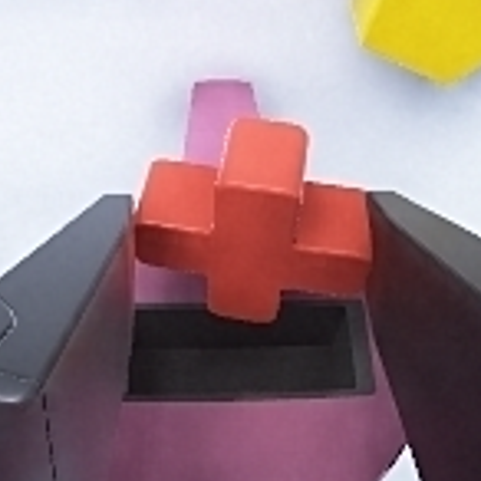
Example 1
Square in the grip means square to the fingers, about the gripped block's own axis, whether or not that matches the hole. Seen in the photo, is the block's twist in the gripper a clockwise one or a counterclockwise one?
It's a clockwise twist.

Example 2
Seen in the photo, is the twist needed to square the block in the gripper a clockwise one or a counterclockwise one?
It's a counterclockwise twist.

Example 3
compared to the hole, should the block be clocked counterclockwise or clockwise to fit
counterclockwise

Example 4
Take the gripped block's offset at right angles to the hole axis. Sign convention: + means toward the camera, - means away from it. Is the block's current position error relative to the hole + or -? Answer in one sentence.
The error is -.

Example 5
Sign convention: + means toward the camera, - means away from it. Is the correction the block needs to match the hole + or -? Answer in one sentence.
The correction is +.

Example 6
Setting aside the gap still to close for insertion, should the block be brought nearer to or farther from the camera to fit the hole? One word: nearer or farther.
nearer
